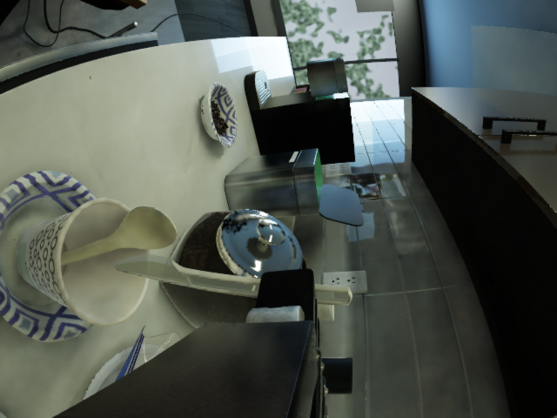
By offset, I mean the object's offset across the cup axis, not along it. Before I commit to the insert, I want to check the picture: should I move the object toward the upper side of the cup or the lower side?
Move it toward the upper side in the picture.
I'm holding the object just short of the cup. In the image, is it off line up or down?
down
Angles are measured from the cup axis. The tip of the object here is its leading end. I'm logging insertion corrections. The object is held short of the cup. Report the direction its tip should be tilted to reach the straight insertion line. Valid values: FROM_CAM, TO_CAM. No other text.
TO_CAM
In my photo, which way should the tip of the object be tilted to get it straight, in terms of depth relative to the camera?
Toward the camera
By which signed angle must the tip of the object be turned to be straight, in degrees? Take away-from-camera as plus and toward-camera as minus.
-6°
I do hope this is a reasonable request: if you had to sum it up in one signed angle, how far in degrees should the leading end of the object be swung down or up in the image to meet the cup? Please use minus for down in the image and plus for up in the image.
-5°
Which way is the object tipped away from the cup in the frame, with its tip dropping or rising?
rising
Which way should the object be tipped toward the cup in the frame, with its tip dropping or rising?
dropping
